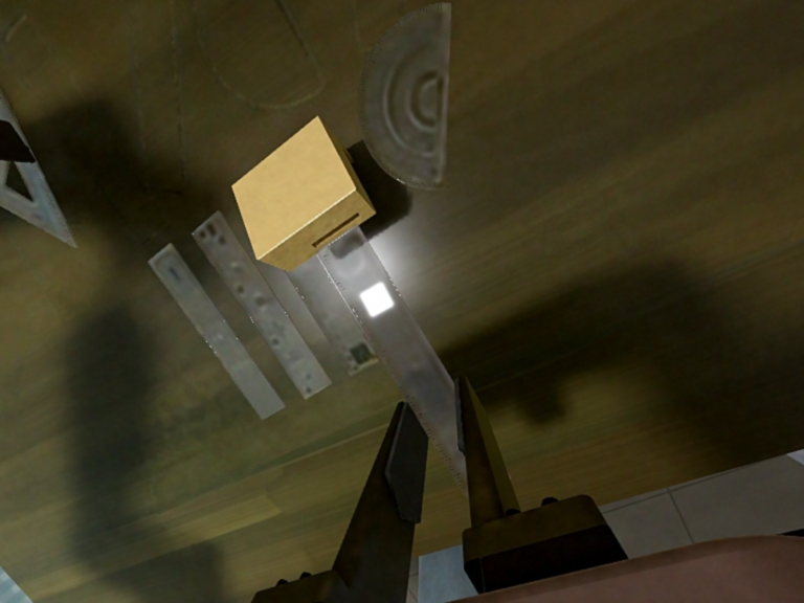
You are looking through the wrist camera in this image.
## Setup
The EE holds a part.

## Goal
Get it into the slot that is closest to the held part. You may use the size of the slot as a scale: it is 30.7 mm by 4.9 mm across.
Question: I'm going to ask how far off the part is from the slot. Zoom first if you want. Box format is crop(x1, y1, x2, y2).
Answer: crop(220, 140, 450, 370)
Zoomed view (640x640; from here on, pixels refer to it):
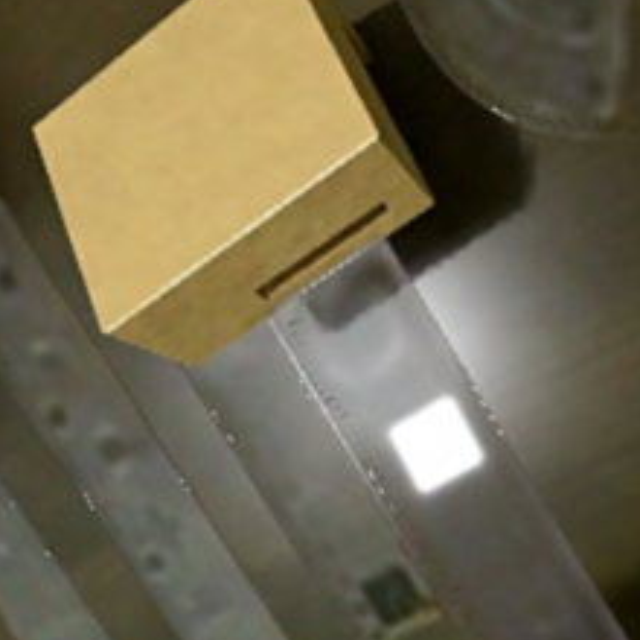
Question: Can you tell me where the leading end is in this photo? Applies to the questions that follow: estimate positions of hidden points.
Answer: [322, 271]
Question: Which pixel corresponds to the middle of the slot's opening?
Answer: [323, 253]
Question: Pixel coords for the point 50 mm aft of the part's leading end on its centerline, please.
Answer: [459, 497]
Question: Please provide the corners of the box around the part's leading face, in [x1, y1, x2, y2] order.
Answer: [266, 232, 380, 309]
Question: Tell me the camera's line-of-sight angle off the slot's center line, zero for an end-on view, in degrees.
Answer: 54 degrees
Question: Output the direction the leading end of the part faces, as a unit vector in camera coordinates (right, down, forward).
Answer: [-0.52, -0.86, -0.04]
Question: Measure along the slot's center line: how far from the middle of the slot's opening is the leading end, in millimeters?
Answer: 3.4 mm
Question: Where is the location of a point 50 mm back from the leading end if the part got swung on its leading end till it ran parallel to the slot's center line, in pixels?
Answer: [429, 503]
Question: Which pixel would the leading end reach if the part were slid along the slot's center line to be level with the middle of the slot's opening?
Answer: [316, 257]
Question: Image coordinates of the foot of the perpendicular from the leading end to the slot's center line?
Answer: [329, 266]
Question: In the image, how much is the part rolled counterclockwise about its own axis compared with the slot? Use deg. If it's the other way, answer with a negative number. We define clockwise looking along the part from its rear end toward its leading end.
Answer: 0
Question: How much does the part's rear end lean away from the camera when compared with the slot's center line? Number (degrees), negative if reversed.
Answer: +19
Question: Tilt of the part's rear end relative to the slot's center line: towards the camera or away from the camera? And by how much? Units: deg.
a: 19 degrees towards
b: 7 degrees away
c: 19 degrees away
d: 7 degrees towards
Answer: c
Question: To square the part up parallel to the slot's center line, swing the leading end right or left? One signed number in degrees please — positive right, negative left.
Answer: +6
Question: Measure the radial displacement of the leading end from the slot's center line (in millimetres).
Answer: 1.7 mm
